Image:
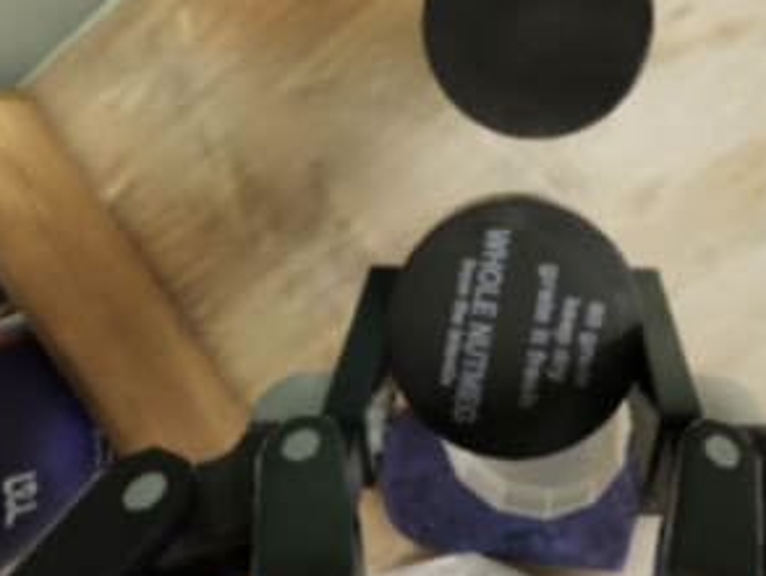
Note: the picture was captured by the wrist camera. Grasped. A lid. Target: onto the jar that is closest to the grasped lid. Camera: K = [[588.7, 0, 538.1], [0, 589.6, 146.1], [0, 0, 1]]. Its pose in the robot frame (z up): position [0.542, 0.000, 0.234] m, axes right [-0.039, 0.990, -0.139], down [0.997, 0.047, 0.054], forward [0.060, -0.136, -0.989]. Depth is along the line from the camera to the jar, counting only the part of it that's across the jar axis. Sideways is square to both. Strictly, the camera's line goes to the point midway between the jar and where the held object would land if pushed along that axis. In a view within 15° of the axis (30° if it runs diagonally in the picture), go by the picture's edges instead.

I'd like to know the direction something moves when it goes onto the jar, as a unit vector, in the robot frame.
[0.00, 0.00, -1.00]
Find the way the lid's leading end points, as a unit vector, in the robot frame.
[0.04, -0.20, -0.98]
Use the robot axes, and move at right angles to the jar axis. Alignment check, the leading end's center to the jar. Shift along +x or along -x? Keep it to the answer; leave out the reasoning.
+x
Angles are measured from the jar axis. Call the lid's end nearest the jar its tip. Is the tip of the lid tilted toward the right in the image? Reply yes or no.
no
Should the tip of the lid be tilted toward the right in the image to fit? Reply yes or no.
yes
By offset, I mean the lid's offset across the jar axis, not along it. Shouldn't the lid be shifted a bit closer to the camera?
No
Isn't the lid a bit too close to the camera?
Yes
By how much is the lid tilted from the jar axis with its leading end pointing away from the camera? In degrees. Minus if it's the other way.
6
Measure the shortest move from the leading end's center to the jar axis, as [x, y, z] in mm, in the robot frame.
[29.8, 3.7, 0.0]
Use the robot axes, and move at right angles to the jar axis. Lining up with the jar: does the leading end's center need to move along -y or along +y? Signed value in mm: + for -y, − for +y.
-3.7
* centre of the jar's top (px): (532, 427)
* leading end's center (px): (514, 310)
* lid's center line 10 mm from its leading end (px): (515, 325)
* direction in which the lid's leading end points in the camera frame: [-0.07, -0.02, 1.00]
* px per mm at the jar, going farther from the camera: 4.1
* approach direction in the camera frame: [0.14, -0.05, 0.99]
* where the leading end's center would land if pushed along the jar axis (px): (521, 298)
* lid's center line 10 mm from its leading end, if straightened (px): (505, 327)
